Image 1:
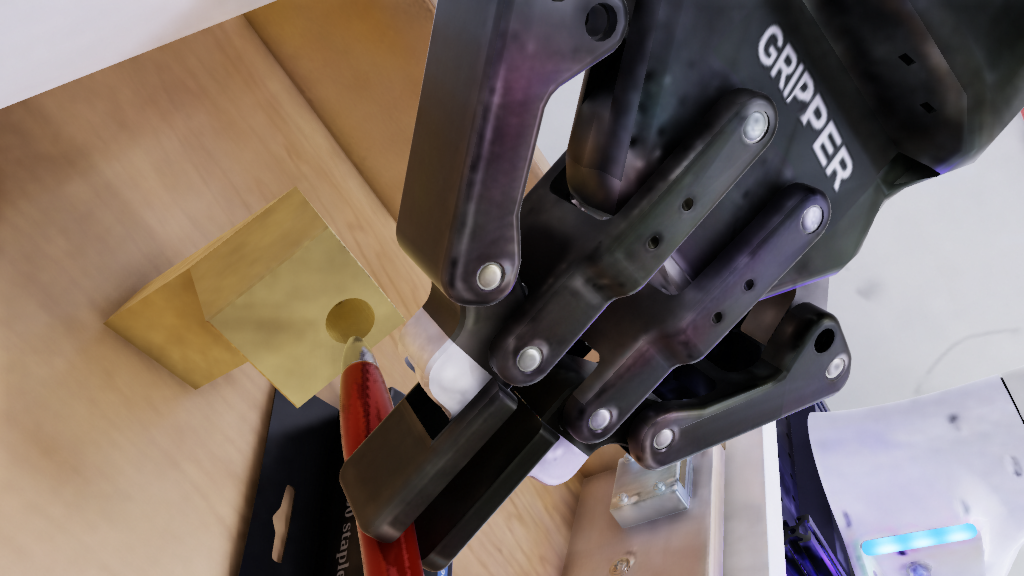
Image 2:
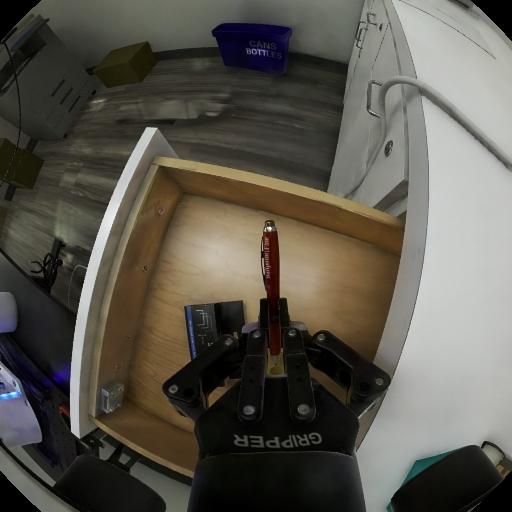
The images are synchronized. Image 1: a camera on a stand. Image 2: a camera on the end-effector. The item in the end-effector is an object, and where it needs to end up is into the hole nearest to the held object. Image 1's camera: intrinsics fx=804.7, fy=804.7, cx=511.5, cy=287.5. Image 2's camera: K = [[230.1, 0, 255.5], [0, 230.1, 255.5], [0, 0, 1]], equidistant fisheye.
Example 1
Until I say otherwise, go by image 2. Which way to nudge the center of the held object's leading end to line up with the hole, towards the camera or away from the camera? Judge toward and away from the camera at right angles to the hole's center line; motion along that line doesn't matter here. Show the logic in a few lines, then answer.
Image 2: leading end at (275, 364), hole at (276, 371)
Image 1: leading end at (355, 341), hole at (350, 321)
Let g be the gap along the axis, d the offset away from image 2's camera, and s the offset to the right in image 2
s ≈ -0.2 mm
In image 2 it looks 6.7 mm out along the axis: 0.57 g + 0.82 d = 6.7
In image 1 it looks -1.9 mm across the axis (right is positive): -0.95 d - 0.31 s = -1.9
Solving: g = 8.8 mm, d = 2.1 mm
Answer: Towards

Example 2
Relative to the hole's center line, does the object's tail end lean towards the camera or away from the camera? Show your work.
Leading end at (275, 364)
50 mm back along its center line: (274, 320)
If it were straight, that would be at (273, 328)
The difference has a component of 9.6 px away from the camera
At about 0.81 px/mm, that's 9.6 / 0.81 = 11.9 mm
Its tail end leans asin(11.9 / 50) = 14° that way, so its leading end points towards the camera
Answer: Away

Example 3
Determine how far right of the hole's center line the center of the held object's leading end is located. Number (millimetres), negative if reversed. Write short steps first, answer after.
Leading end at (275, 364), hole at (276, 371)
Gap along the axis ≈ 8.9 mm
Pushed straight in, it lands at (276, 370)
Its miss has a component of 0.2 px left
Scale that way ≈ 1.02 px/mm
Offset = 0.2 / 1.02 = 0.2 mm
Answer: -0.2

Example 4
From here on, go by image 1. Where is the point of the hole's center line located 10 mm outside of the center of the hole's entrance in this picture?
(360, 336)

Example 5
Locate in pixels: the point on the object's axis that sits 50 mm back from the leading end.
(378, 477)

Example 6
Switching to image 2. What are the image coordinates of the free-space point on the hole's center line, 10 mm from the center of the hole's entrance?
(275, 365)

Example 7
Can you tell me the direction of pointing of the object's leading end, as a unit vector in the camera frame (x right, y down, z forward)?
[0.06, 0.97, 0.22]

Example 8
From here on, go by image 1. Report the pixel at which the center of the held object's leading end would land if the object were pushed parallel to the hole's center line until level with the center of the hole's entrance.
(346, 327)
